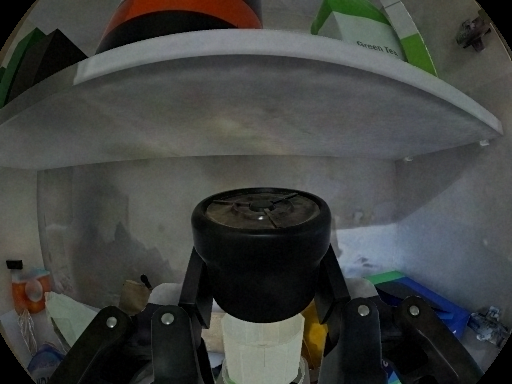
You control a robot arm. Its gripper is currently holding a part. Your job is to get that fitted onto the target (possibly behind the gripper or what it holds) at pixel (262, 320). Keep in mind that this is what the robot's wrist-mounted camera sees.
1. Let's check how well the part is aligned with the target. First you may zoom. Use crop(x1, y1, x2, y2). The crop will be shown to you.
crop(190, 130, 400, 340)
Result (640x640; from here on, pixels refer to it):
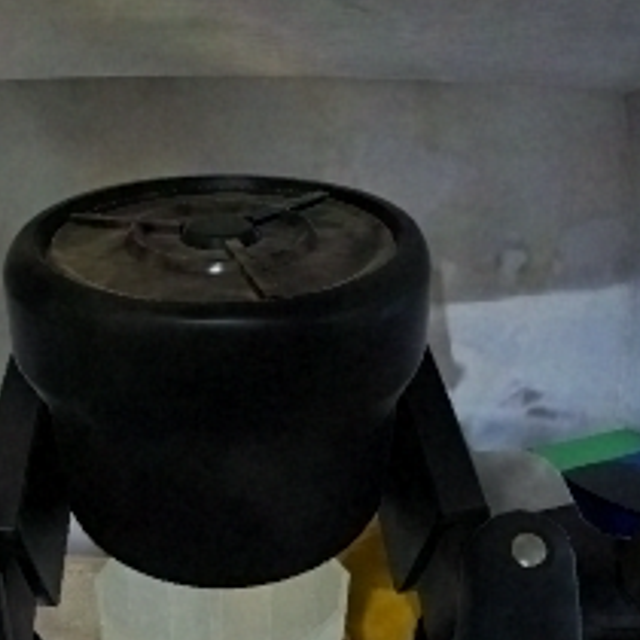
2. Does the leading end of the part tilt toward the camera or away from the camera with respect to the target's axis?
Away
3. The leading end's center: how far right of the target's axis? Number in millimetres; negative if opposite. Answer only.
0.5
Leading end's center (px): [225, 469]
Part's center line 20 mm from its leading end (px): [223, 355]
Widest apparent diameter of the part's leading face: 317 px
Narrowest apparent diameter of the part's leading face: 206 px
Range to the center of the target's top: 10.5 cm
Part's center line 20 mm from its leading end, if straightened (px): [224, 340]
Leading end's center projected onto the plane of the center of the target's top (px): [225, 584]
